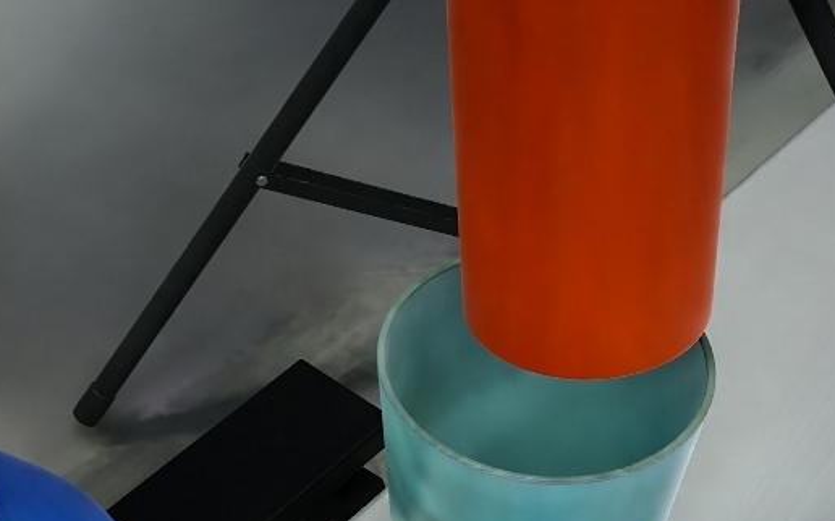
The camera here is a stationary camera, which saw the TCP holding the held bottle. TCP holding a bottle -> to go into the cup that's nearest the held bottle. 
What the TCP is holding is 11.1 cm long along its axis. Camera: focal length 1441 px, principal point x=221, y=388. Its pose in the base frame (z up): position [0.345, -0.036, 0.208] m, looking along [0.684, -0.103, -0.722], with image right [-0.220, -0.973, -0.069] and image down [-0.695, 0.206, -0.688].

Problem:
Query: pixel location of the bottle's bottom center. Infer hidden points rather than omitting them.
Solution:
x=585, y=306
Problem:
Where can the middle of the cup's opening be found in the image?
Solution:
x=543, y=354
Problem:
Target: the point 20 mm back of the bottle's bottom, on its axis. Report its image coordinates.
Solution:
x=587, y=185
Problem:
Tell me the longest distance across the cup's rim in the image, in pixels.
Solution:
323 px
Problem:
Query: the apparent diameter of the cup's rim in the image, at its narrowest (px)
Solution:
221 px
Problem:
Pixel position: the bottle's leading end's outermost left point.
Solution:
x=464, y=301
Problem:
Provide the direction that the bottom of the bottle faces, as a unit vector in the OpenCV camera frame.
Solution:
[0.14, 0.77, 0.63]
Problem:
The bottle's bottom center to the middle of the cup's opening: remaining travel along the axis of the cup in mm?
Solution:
4.4 mm
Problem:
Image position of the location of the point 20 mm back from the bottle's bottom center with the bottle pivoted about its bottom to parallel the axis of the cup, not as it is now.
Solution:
x=602, y=195
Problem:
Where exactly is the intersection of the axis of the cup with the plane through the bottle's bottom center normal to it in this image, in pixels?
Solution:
x=546, y=332
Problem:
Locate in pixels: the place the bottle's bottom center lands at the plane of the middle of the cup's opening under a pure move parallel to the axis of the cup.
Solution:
x=581, y=328
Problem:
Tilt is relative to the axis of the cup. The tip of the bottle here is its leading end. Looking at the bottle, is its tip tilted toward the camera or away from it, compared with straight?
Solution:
toward
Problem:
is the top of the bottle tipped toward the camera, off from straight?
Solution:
no
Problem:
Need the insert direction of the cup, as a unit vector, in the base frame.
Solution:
[0.00, 0.00, -1.00]
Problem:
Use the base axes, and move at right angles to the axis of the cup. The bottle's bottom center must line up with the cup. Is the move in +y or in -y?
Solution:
+y
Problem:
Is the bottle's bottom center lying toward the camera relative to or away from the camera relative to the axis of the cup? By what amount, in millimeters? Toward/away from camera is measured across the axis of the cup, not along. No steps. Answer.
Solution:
away, 6.2 mm
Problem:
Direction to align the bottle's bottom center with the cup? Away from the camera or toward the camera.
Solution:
toward
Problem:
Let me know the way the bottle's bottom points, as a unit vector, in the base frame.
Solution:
[-0.14, -0.05, -0.99]
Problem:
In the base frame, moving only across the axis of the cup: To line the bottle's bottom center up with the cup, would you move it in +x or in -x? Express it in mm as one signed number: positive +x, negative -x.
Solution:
-3.4
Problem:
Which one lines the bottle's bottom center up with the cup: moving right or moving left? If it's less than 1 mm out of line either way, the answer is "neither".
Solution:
left
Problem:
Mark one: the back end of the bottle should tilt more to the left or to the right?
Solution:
right
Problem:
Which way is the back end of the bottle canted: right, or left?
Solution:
It's canted left.
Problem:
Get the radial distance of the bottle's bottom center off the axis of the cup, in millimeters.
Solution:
7.8 mm
